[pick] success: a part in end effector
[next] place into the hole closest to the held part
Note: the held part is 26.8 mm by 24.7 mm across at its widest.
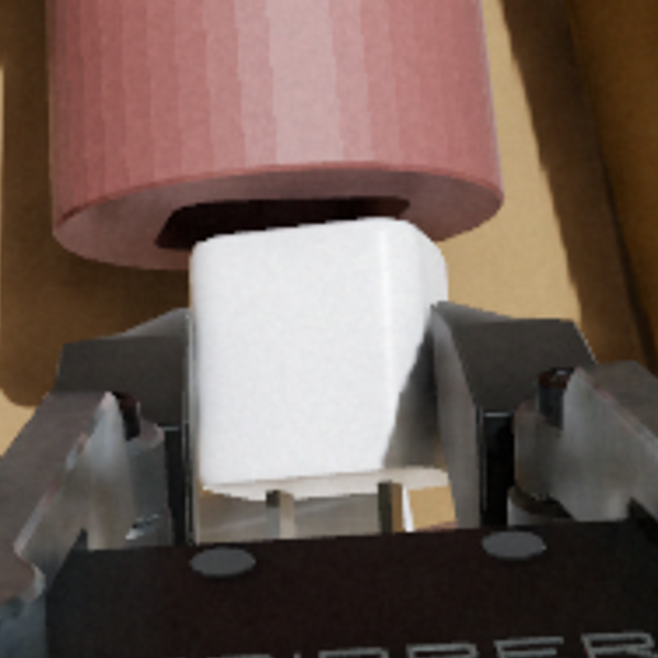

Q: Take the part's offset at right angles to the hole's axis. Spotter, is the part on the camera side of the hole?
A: Yes

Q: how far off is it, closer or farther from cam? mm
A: closer, 6 mm

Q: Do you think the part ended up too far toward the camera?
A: Yes

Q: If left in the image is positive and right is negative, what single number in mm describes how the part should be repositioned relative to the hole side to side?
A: +4 mm

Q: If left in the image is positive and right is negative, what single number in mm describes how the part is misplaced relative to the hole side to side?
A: -4 mm

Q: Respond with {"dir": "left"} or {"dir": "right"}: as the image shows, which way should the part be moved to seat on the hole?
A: {"dir": "left"}
